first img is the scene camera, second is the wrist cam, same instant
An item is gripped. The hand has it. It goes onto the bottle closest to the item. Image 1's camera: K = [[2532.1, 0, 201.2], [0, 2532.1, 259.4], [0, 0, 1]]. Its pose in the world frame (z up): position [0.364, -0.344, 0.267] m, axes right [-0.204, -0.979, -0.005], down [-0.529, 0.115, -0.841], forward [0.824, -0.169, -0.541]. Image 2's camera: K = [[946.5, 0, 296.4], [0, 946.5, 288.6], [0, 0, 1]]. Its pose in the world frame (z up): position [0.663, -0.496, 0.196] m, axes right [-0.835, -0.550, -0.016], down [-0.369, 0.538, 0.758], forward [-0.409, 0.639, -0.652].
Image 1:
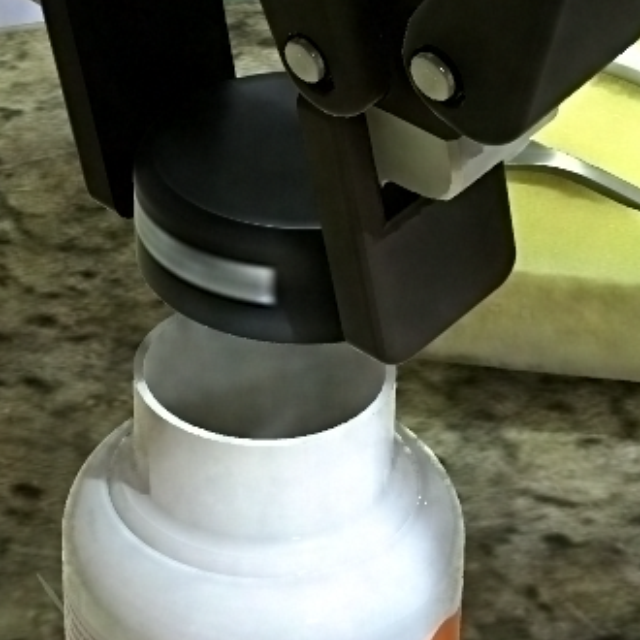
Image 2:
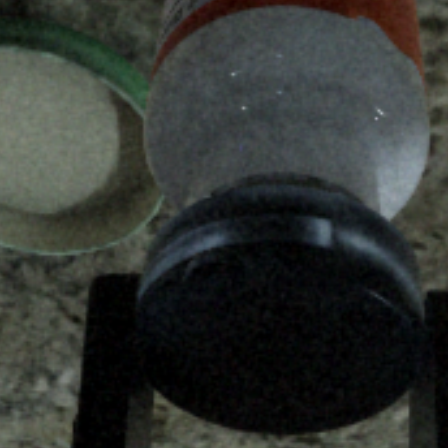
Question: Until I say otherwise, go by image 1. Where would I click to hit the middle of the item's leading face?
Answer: (305, 250)
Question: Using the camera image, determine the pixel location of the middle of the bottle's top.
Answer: (264, 366)
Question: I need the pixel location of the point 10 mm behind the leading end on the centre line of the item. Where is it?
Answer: (305, 178)
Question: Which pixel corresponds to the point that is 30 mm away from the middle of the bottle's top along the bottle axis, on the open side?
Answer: (266, 150)
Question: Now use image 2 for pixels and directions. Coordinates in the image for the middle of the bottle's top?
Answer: (282, 246)
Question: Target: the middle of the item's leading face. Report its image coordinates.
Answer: (281, 283)
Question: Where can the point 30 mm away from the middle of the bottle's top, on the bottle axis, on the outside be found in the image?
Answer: (277, 403)
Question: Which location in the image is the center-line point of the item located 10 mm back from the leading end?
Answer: (279, 338)
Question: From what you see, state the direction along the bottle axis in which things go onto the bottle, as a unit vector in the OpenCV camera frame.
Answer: [0.02, -0.76, 0.65]
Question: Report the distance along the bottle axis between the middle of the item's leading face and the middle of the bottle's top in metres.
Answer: 0.014 m
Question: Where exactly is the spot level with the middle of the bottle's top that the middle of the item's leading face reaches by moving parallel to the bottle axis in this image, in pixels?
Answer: (284, 216)
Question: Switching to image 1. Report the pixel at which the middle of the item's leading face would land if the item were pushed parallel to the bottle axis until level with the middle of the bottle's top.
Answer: (303, 345)
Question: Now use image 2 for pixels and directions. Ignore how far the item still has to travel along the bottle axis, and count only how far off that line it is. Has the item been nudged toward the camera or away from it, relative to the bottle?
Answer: Toward it
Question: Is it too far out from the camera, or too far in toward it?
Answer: Too far in toward the camera, 7 mm.
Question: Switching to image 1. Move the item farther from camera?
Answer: No
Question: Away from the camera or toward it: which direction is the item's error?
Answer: Away from the camera.
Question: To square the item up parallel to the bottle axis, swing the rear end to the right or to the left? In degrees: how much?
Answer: 1 degree right
